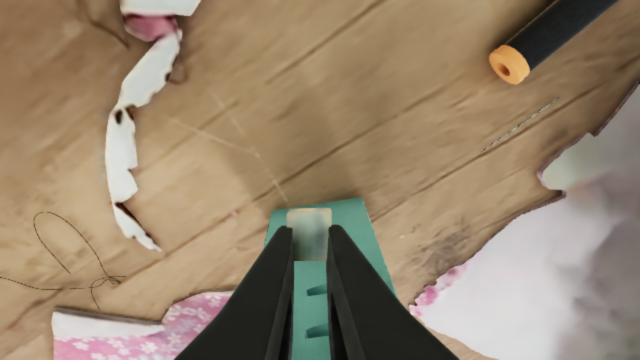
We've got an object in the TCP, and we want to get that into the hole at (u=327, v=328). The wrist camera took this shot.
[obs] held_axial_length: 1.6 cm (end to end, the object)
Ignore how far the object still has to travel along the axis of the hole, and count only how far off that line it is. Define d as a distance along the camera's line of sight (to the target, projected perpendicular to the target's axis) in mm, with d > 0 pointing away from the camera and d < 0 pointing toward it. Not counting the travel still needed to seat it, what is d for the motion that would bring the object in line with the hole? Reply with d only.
10

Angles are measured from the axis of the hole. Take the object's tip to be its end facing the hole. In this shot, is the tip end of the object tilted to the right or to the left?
It's tilted to the left.

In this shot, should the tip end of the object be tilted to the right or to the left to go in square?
It should be tilted to the right.

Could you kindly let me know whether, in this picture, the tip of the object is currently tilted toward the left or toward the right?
The tip is tilted toward the left.

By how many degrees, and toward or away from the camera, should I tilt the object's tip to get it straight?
12 degrees, toward the camera.

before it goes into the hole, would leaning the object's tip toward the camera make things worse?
no
